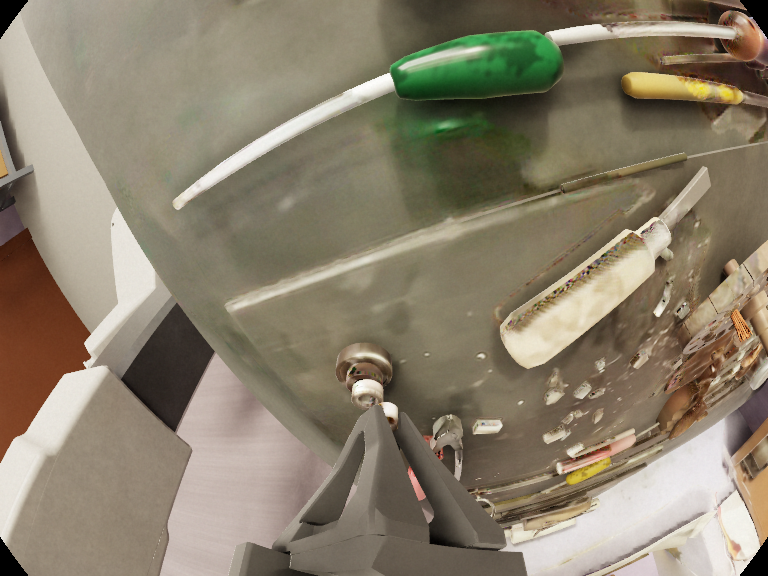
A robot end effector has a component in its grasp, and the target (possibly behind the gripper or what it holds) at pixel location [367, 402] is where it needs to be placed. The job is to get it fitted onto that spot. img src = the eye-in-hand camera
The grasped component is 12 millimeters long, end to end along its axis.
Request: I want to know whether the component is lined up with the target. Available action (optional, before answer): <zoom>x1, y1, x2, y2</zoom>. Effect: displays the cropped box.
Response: <zoom>340, 350, 450, 460</zoom>
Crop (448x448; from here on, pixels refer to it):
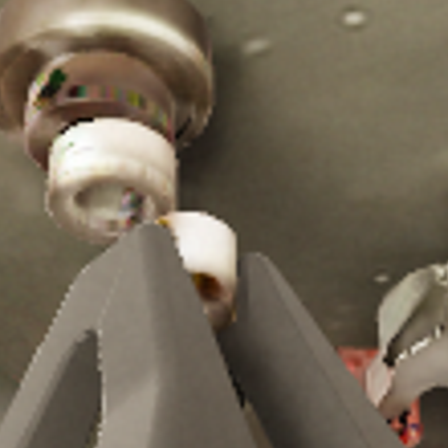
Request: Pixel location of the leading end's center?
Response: (189, 237)
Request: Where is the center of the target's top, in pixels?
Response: (110, 213)
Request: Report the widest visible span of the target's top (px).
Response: 130
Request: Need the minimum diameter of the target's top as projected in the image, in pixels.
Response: 75
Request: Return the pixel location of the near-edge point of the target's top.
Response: (110, 173)
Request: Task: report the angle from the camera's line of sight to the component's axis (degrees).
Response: 52
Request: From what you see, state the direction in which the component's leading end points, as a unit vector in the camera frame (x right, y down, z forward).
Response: [0.06, -0.50, 0.86]
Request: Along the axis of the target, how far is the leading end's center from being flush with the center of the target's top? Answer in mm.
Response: 3.7 mm
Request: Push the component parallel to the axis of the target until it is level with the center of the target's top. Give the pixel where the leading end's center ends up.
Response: (189, 212)
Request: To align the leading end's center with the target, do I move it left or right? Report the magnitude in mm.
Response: 9.5 mm left
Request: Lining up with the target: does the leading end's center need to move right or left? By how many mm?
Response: 9.5 mm left
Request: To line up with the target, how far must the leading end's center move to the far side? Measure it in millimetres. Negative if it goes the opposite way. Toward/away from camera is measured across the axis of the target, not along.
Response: +0.6
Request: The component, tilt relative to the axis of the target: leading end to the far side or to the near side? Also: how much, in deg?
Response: 3 degrees to the far side
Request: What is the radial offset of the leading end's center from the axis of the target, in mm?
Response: 9.6
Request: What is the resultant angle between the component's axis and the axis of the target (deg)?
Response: 4
